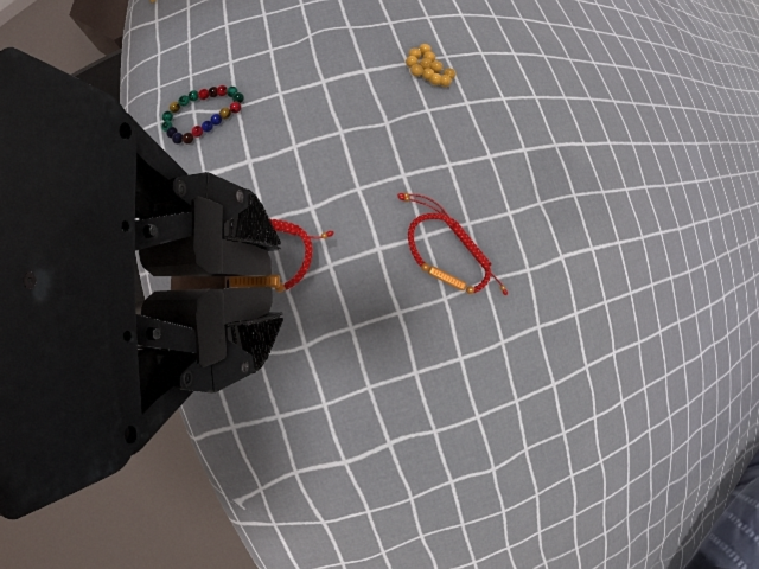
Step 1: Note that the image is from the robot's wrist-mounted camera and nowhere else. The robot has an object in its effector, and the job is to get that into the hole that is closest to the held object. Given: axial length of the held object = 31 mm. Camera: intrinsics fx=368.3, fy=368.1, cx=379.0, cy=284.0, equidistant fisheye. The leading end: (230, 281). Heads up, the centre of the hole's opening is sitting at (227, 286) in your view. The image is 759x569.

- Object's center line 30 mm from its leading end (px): (278, 281)
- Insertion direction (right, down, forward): [-0.99, 0.00, -0.12]
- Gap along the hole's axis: 2 mm
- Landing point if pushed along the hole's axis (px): (227, 281)
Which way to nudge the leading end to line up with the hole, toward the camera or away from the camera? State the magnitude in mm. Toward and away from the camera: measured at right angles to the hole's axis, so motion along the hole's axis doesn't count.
Hard to tell from this view: probably between 3 mm toward and 8 mm away. A closer look or another angle would help.
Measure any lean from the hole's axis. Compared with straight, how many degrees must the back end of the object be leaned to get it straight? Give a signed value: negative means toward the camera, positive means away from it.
+11°
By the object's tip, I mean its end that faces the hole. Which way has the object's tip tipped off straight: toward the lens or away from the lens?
Away from the lens, by 11°.
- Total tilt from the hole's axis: 11°
